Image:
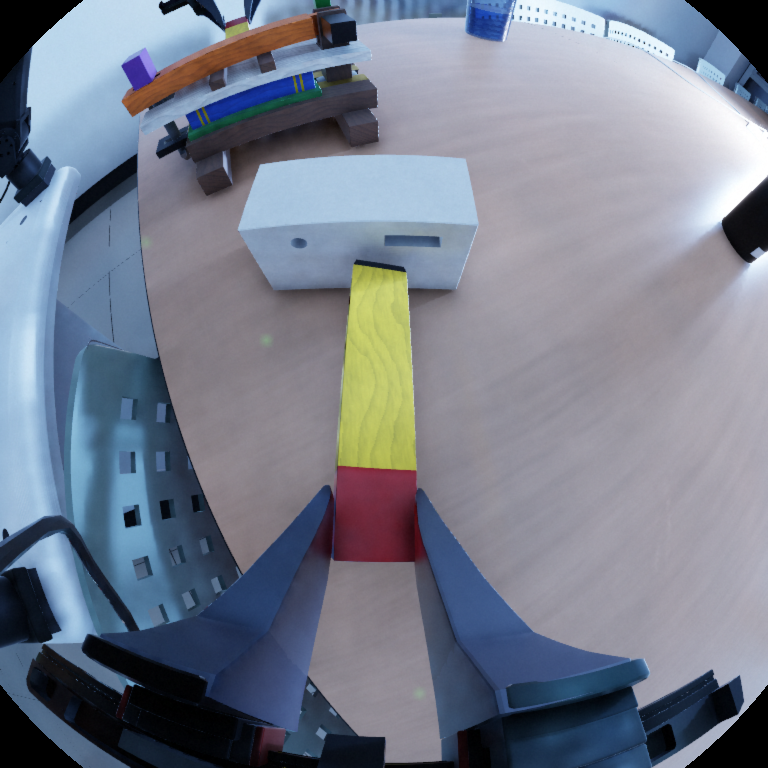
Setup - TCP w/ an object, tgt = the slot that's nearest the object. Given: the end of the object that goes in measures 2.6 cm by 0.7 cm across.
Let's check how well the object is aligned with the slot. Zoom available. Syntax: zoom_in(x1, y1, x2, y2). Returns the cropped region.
zoom_in(270, 180, 550, 460)
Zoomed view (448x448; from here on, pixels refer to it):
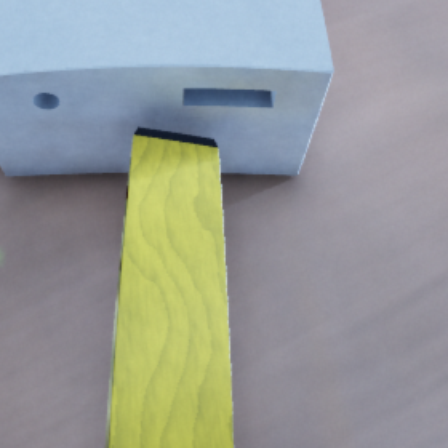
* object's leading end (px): (176, 133)
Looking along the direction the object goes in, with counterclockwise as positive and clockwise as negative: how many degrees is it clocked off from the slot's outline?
-12°
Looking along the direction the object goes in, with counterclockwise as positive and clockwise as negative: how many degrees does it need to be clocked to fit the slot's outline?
12°
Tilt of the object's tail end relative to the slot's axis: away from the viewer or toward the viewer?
toward
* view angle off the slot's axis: 51°
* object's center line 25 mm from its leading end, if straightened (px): (174, 205)
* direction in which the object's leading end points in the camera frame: [0.02, -0.89, 0.45]
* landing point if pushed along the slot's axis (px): (176, 114)
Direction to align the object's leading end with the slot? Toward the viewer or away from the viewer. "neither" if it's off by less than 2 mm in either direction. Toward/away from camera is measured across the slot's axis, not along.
toward
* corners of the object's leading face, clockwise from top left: (137, 125), (215, 138), (213, 141), (136, 129)
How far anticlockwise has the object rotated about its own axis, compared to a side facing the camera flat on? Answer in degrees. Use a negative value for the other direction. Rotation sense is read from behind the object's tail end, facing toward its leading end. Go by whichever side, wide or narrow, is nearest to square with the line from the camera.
-10
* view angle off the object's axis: 43°
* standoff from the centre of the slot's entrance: 7.6 mm
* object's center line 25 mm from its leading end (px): (174, 194)
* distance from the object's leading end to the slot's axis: 18.1 mm
